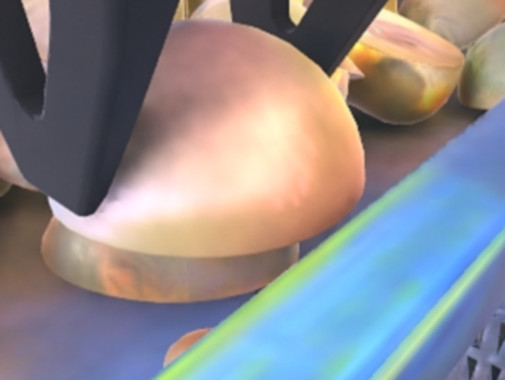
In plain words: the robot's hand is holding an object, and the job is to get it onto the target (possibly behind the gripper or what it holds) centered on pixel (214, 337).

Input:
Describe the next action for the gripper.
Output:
It's lined up and straight, so guide it straight on.
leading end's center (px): (207, 181)
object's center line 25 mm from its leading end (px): (197, 29)
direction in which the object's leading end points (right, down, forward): [0.02, 0.78, 0.63]
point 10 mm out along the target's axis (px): (211, 299)
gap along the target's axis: 36 mm
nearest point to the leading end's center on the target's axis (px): (202, 179)
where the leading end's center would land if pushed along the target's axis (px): (219, 340)
